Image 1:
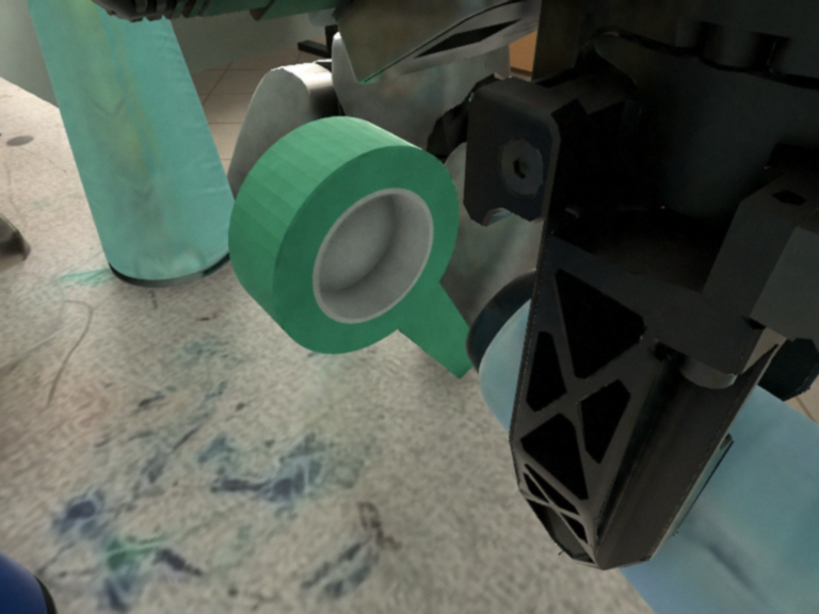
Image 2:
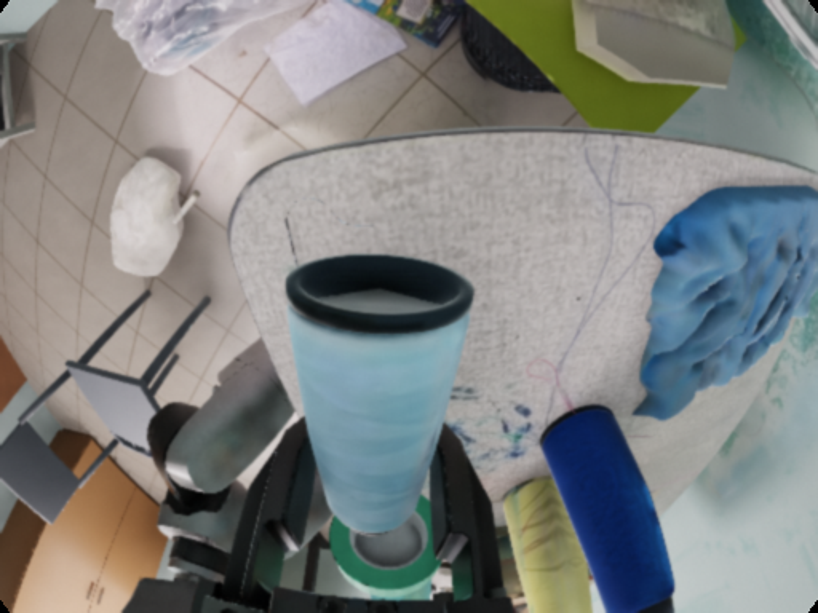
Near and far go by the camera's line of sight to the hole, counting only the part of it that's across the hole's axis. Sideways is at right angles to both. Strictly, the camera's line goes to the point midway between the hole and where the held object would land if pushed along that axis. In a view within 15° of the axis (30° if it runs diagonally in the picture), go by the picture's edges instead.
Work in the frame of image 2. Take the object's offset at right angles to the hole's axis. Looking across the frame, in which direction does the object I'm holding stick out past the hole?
To the left.
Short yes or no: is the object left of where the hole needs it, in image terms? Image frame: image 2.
Yes
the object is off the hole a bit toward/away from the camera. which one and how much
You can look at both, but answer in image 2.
toward, 3.3 mm
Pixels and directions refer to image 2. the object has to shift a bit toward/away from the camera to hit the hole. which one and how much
away, 3.3 mm
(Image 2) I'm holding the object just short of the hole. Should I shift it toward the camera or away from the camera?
I should shift it away from the camera.
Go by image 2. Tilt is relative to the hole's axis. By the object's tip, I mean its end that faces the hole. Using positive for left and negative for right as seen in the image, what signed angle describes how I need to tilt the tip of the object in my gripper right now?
-2°
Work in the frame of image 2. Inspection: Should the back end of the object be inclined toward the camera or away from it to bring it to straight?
The back end should be inclined 9° toward the camera.
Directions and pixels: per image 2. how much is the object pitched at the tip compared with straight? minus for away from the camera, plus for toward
+9°
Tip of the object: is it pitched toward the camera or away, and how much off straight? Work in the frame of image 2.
Toward, 9°
